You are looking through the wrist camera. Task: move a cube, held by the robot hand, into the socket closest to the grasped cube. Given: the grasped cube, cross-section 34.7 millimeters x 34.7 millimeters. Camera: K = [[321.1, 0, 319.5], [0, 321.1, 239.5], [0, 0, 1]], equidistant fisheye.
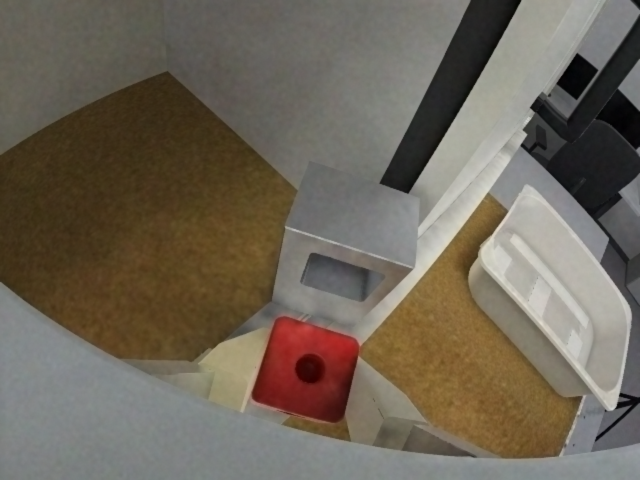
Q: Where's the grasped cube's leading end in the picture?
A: (312, 336)
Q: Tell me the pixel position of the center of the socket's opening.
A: (339, 280)
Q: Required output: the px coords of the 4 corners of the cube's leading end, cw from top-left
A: (279, 311), (362, 338), (337, 354), (270, 333)
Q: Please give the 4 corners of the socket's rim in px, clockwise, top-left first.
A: (310, 251), (387, 275), (362, 302), (299, 283)
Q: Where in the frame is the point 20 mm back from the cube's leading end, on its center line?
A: (300, 380)
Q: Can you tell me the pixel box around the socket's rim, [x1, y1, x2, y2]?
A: [299, 251, 387, 302]
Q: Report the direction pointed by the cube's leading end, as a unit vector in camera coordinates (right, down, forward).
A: [0.24, -0.80, 0.55]
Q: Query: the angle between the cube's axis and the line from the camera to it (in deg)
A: 73°
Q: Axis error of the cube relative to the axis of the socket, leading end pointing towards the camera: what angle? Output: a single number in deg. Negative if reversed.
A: -1
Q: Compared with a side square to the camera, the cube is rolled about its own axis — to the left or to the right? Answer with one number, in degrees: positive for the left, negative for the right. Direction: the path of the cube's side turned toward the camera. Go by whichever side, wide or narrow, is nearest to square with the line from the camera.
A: -8
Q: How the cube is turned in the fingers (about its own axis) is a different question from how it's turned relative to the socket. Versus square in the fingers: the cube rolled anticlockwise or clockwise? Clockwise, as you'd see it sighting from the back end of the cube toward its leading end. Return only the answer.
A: clockwise
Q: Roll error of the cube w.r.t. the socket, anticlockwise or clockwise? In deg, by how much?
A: clockwise, 2°
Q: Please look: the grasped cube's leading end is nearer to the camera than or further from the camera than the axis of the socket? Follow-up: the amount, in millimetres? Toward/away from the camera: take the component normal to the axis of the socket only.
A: nearer, 3.9 mm
